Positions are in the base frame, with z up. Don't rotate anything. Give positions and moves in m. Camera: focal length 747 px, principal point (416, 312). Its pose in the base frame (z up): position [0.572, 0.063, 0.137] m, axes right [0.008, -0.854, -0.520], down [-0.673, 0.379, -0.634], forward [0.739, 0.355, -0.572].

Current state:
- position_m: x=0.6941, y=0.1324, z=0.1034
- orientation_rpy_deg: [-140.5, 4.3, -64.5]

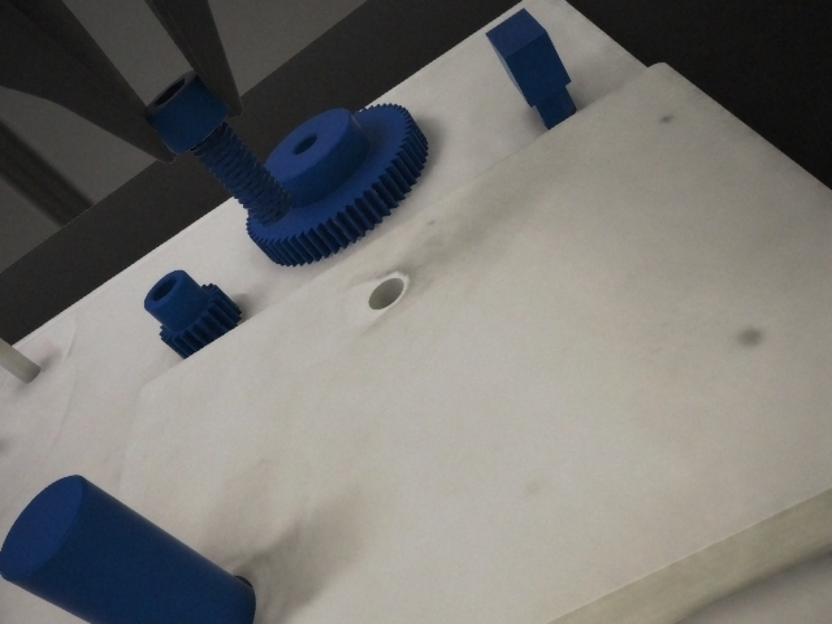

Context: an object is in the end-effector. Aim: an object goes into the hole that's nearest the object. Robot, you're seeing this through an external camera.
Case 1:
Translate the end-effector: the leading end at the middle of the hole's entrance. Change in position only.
x=0.0064, y=-0.0034, z=-0.0319
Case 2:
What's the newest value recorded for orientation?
[-140.5, 4.3, -64.5]
